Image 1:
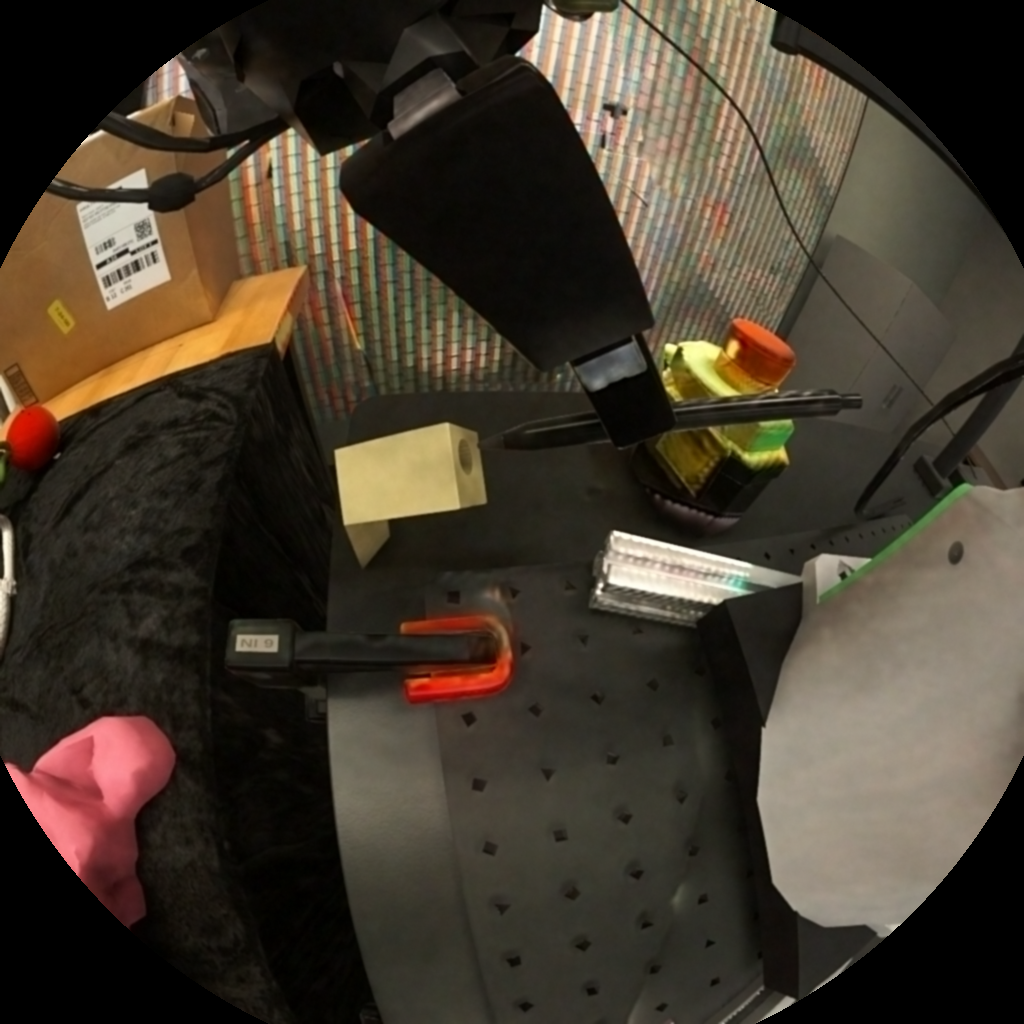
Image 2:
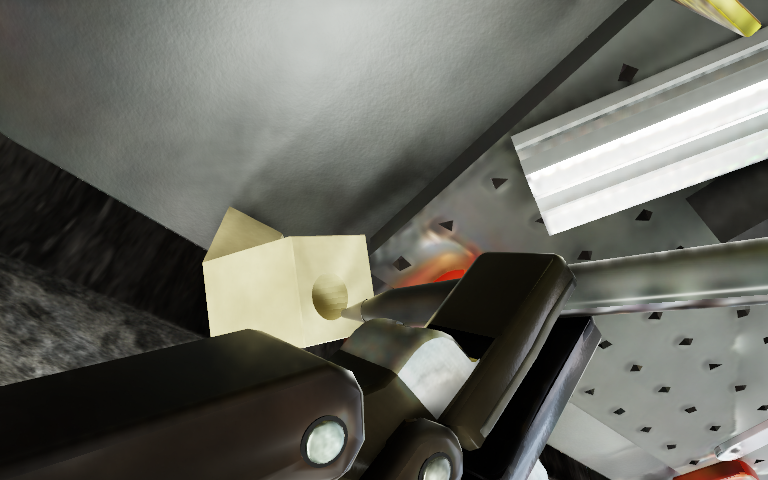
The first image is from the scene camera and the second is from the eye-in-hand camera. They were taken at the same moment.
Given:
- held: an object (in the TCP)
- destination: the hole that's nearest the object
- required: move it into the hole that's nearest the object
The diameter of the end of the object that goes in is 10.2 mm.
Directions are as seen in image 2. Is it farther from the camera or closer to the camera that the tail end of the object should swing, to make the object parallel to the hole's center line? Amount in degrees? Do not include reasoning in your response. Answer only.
0 deg

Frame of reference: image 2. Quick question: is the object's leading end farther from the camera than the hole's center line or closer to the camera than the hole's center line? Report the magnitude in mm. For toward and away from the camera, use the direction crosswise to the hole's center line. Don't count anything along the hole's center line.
2.4 mm closer

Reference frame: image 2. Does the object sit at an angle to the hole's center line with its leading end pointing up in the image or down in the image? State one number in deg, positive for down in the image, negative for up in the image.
-1
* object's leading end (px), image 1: (478, 445)
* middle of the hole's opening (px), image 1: (465, 456)
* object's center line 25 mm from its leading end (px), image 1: (547, 434)
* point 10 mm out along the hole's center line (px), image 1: (491, 452)
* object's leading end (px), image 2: (343, 313)
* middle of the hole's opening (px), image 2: (330, 296)
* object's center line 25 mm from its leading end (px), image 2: (413, 306)
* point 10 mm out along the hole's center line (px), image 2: (354, 292)
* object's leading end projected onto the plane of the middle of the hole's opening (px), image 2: (326, 315)
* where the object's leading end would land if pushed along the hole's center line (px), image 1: (459, 449)

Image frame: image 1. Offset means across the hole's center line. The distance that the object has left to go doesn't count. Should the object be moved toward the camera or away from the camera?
away from the camera

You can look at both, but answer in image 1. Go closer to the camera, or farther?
Farther.
